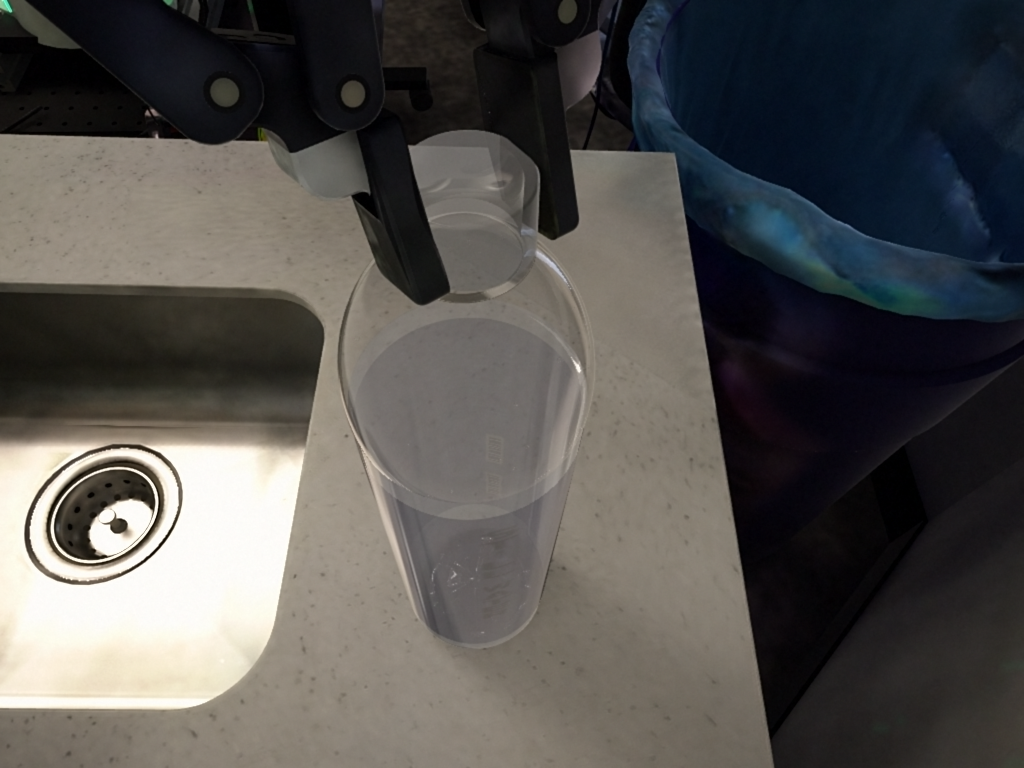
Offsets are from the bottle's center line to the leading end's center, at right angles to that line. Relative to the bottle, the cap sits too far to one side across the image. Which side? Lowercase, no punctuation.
right
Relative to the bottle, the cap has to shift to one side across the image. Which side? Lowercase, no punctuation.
left
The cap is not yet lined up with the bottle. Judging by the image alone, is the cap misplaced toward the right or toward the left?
Toward the right
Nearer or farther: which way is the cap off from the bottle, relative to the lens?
Nearer
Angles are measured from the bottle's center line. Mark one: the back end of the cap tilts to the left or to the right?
left
